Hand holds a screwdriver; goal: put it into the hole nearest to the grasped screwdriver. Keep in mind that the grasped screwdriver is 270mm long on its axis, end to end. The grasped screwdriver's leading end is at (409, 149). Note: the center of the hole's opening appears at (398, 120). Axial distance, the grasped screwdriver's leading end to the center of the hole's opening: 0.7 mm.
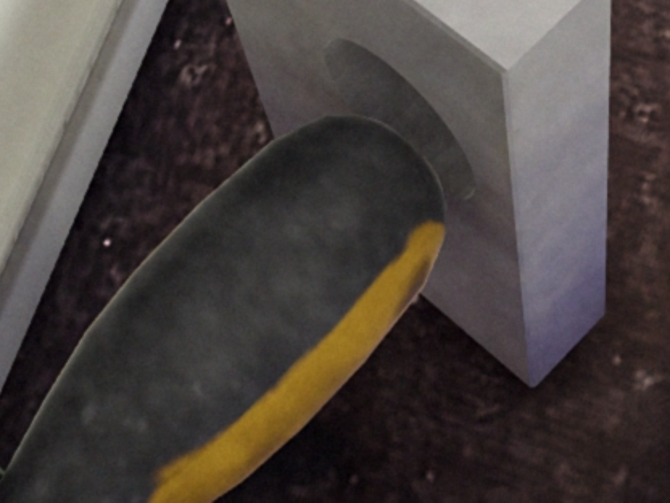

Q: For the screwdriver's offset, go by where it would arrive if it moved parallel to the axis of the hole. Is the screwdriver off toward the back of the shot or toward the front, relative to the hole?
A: Toward the back
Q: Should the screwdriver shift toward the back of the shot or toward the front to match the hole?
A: Toward the front
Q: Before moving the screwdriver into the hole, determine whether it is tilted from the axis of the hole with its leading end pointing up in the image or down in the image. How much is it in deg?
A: 3° up
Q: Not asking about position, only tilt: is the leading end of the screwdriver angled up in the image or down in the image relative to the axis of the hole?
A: up
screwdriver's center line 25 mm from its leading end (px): (292, 272)
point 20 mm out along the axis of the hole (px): (299, 214)
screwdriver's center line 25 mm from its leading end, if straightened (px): (287, 266)
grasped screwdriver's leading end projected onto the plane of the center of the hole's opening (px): (412, 146)
